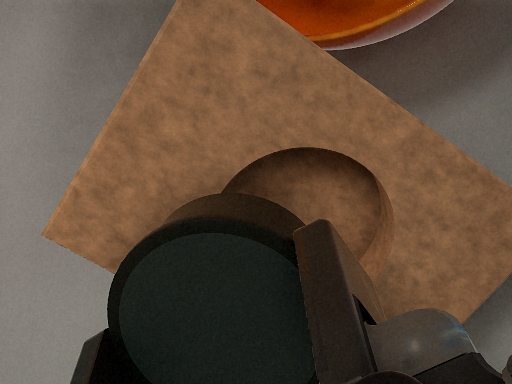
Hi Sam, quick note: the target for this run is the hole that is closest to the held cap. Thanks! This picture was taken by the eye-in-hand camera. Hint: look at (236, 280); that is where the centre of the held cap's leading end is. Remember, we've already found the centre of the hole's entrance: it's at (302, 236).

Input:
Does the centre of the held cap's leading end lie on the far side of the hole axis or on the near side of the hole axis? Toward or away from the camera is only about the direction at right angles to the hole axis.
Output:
far side
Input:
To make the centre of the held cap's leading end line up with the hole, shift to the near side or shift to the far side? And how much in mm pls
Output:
7 mm to the near side
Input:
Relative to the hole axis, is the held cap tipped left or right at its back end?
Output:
left
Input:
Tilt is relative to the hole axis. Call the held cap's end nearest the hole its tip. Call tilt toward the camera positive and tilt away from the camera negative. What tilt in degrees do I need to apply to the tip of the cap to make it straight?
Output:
+4°
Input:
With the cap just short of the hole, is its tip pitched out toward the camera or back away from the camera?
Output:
Back away from the camera
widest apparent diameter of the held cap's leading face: 185 px
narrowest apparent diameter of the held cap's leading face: 163 px
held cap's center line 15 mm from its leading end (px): (224, 315)
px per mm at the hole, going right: 4.2
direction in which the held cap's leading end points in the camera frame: [0.12, -0.32, 0.94]
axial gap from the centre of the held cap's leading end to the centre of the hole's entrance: 4 mm
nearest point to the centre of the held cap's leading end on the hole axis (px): (304, 245)
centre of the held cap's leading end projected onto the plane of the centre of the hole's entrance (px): (236, 270)
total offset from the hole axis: 18 mm
